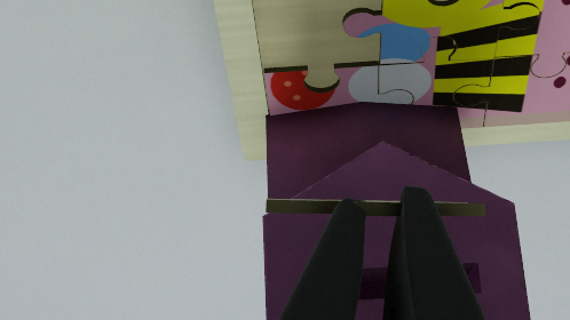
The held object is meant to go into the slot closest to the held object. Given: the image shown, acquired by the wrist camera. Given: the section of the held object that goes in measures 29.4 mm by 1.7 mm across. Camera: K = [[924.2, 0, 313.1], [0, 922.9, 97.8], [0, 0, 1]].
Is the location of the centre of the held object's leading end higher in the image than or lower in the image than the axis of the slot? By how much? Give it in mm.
8 mm higher
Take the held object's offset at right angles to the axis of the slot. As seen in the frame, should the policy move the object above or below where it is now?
Below
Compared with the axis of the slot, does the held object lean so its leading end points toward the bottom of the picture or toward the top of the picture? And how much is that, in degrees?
15.9° up
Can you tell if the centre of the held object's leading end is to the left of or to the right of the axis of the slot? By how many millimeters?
10 mm left
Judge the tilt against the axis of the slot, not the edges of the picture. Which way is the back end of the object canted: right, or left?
It's canted right.
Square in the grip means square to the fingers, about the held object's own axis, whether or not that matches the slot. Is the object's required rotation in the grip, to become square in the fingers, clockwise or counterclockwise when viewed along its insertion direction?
Clockwise
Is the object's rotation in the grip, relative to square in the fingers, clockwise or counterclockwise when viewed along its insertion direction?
Counterclockwise
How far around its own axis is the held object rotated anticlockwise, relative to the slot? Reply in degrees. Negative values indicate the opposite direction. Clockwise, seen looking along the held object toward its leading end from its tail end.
-3.8
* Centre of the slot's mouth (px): [395, 282]
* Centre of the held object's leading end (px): [350, 204]
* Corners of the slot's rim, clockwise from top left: [310, 271], [477, 262], [481, 293], [311, 302]
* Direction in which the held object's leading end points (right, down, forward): [-0.04, 0.10, 0.99]
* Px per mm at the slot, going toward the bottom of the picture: 5.0
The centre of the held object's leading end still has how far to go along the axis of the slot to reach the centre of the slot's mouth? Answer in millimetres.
Can't tell exactly when looking along the axis: about 19 to 39 mm. A side view would help.
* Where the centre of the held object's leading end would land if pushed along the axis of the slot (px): [344, 240]
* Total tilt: 16.0°
